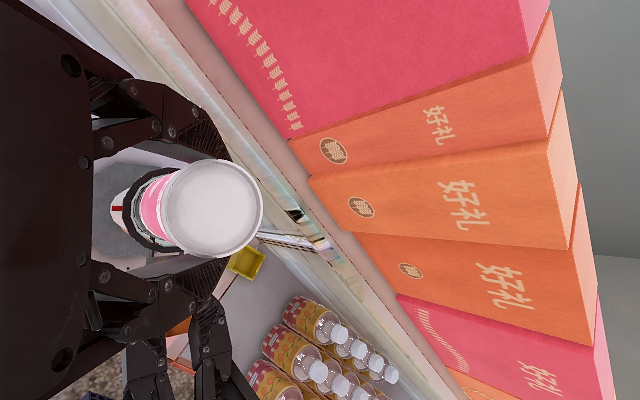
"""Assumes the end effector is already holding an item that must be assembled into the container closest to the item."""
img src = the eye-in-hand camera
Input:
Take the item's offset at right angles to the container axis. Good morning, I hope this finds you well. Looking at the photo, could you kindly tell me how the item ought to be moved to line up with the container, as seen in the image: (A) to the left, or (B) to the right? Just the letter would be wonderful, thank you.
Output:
A
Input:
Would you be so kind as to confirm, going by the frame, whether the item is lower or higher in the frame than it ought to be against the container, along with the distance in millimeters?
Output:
Higher, 2.5 mm
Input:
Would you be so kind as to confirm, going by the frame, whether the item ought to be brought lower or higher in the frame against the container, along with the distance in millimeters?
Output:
Lower, 2.5 mm
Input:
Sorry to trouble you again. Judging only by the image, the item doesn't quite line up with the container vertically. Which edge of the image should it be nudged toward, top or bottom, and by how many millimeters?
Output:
Bottom, 2.5 mm
